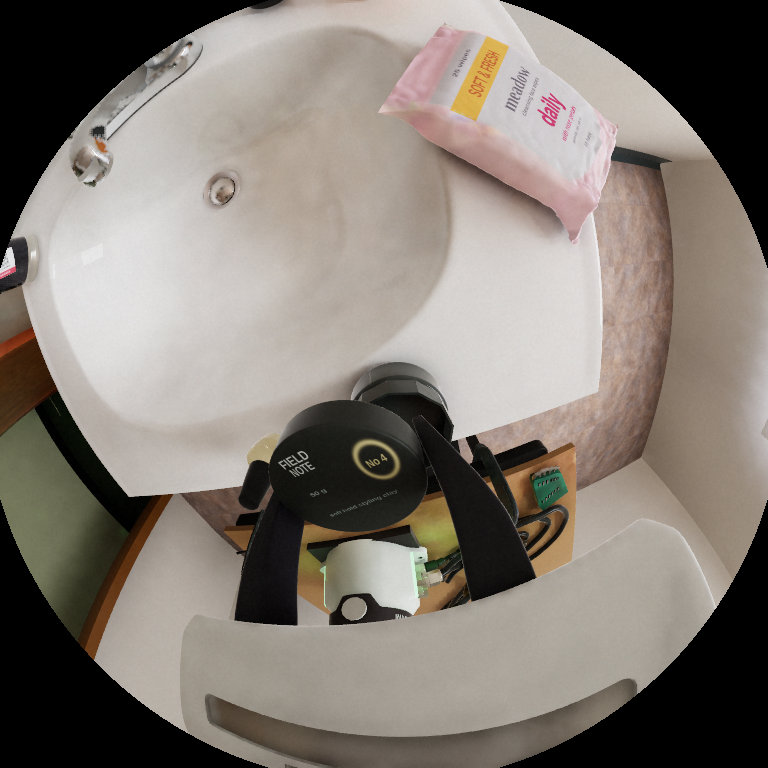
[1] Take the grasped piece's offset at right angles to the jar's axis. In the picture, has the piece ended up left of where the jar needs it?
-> Yes
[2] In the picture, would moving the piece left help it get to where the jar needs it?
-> No
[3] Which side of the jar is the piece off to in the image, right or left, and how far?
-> Left, 28.5 mm
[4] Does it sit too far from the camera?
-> No.
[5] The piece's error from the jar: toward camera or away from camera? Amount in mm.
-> Toward camera, 9.6 mm.
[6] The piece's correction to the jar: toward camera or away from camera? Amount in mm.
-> Away from camera, 9.6 mm.
